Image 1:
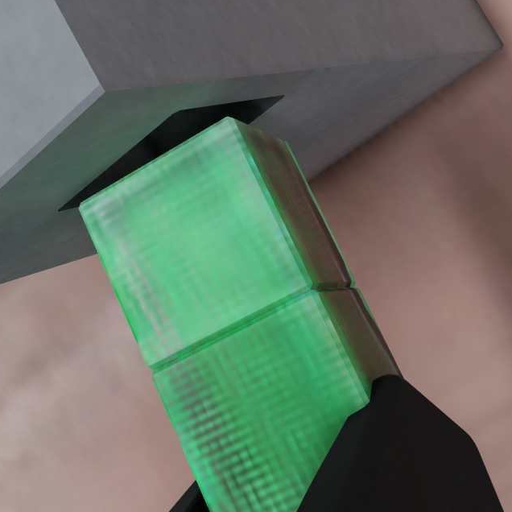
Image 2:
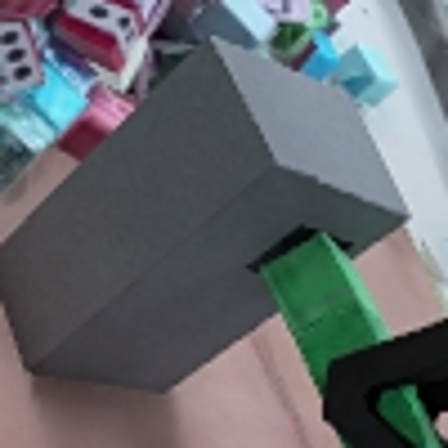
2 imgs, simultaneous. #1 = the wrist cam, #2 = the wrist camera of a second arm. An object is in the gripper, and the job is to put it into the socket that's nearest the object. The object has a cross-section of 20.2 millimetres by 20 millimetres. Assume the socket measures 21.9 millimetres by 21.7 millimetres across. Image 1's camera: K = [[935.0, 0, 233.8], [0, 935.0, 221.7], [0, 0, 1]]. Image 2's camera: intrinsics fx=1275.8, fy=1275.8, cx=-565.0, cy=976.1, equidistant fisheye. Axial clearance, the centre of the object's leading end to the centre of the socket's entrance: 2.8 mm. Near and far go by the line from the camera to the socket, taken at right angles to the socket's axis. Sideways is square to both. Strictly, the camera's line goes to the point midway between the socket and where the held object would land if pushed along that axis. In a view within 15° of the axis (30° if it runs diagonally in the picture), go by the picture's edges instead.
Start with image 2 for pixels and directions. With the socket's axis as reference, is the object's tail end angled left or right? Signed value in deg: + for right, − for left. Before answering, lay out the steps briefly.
Leading end at (306, 265)
20 mm back along its center line: (340, 332)
If it were straight, that would be at (336, 336)
The difference has a component of 5.6 px right
At about 3.85 px/mm, that's 5.6 / 3.85 = 1.5 mm
Its tail end leans asin(1.5 / 20) = 4° that way, so its leading end points left
Answer: 4
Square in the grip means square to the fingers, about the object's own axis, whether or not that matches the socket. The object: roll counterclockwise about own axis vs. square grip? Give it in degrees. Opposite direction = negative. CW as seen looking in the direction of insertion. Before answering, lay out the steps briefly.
Across its leading end, its midline runs from (275, 284) to (338, 247)
Square in the fingers, that would run from (281, 287) to (332, 243)
So it's rolled about 18° clockwise
Answer: -18
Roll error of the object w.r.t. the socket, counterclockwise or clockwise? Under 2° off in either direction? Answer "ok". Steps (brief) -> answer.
Across its leading end, its midline runs from (275, 284) to (338, 247)
Matched to the socket, that would run from (282, 288) to (332, 242)
So it's rolled about 19° clockwise
Answer: Clockwise
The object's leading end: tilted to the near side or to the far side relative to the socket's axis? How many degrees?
Far side, 4°
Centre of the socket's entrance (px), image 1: (173, 152)
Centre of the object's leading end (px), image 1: (187, 169)
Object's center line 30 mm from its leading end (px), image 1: (298, 409)
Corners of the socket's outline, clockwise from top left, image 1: (54, 212), (176, 110), (287, 94), (171, 183)
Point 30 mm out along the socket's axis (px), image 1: (299, 379)
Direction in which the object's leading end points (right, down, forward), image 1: [-0.42, -0.89, 0.20]
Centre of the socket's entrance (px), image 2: (299, 256)
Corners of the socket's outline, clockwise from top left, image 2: (242, 269), (300, 224), (354, 244), (298, 285)
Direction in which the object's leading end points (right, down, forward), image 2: [-0.14, -0.98, 0.16]
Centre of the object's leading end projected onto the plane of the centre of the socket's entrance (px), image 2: (302, 256)
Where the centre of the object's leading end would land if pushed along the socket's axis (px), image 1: (175, 149)
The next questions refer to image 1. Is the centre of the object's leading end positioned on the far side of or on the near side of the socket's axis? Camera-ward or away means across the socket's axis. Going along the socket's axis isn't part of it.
Near side
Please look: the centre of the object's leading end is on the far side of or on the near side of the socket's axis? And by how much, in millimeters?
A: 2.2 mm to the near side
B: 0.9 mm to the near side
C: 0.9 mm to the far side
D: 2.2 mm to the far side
B
